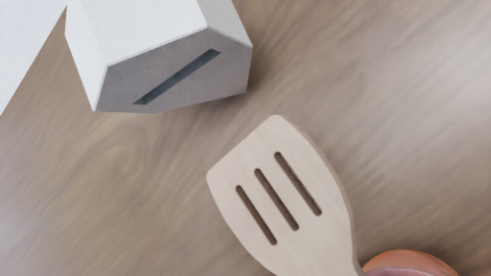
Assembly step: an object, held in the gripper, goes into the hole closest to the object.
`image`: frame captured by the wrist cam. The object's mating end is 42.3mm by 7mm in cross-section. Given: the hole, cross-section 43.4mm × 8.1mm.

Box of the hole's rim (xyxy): [131, 48, 221, 105]
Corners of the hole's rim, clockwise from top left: (131, 104), (210, 48), (221, 52), (145, 105)
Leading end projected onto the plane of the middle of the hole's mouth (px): (203, 56)
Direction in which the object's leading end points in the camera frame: [-0.55, -0.79, 0.26]
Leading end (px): (241, 143)
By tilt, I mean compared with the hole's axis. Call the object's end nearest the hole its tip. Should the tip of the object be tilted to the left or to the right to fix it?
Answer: The tip should be tilted to the right.
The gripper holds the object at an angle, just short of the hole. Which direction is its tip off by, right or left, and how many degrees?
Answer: Left, 10 degrees
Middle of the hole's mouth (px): (175, 79)
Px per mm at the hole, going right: 2.5
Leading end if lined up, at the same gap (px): (209, 161)
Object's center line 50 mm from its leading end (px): (326, 266)
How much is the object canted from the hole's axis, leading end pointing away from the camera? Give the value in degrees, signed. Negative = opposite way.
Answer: 7
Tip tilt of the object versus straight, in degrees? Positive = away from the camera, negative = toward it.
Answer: +7°
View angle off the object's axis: 75 degrees
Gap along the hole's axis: 3.63 cm
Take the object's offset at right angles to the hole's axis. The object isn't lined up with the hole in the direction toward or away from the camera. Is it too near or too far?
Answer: Too near
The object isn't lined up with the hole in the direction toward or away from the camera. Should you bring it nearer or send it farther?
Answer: Farther
